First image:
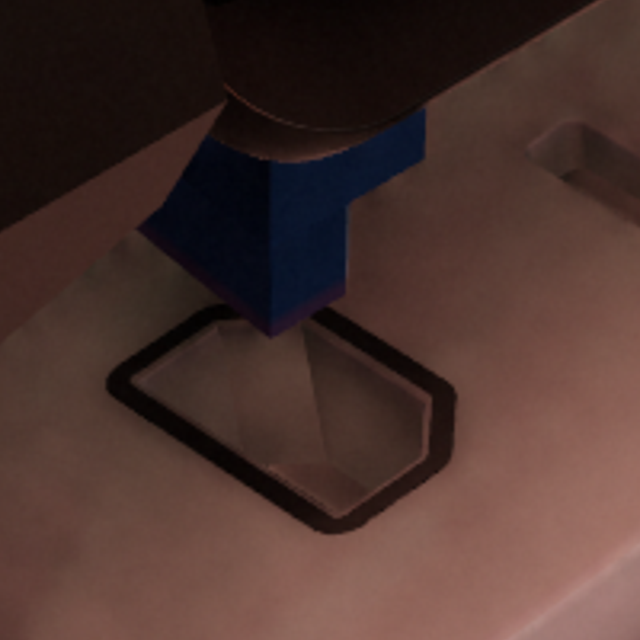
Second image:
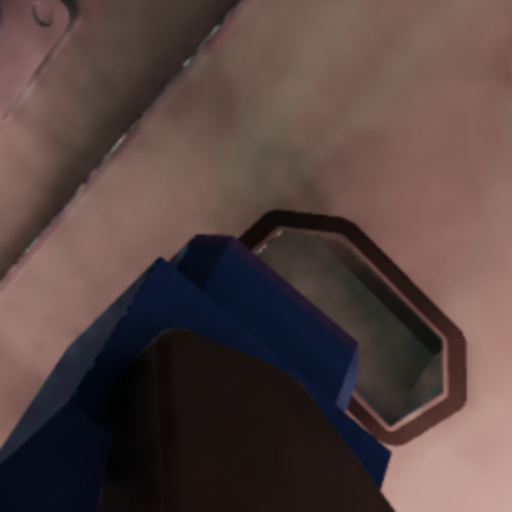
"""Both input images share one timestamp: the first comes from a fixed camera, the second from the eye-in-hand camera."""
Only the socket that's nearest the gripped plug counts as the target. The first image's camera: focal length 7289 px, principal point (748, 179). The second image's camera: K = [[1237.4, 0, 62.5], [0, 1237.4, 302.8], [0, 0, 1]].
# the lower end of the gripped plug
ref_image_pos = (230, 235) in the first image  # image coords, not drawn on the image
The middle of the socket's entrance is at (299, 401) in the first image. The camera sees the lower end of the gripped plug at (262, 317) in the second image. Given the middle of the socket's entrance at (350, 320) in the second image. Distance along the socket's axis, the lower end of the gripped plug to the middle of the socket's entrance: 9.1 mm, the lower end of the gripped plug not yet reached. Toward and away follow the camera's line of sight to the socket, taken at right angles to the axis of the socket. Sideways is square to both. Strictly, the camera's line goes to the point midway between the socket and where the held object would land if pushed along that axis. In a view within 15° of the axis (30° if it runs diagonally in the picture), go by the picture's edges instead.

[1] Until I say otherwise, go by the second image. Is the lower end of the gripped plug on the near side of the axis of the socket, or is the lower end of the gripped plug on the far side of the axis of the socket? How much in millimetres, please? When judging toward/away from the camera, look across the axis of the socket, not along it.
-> near side, 2.3 mm
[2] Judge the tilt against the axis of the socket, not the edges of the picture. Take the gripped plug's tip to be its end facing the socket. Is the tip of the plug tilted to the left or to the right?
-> The tip is tilted to the left.
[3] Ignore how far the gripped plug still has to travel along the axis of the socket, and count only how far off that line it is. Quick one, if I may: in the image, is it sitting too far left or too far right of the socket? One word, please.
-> left
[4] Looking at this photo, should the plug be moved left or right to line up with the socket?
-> It should be moved right.
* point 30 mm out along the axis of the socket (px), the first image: (225, 14)
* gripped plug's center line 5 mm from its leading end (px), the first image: (231, 175)
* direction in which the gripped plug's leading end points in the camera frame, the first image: [-0.05, 0.73, 0.68]
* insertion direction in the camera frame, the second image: [0.54, -0.49, 0.69]
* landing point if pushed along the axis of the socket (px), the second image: (310, 262)
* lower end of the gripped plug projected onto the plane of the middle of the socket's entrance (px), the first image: (252, 349)
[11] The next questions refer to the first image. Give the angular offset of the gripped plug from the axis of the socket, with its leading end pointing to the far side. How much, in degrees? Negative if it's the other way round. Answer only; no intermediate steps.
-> 5
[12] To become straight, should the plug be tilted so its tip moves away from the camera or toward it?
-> It should be tilted so its tip moves toward the camera.
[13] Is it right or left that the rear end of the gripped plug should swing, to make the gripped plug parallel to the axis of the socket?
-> left
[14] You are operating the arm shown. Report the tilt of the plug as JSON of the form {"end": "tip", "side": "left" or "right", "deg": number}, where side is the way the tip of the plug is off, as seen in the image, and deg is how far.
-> {"end": "tip", "side": "left", "deg": 8}
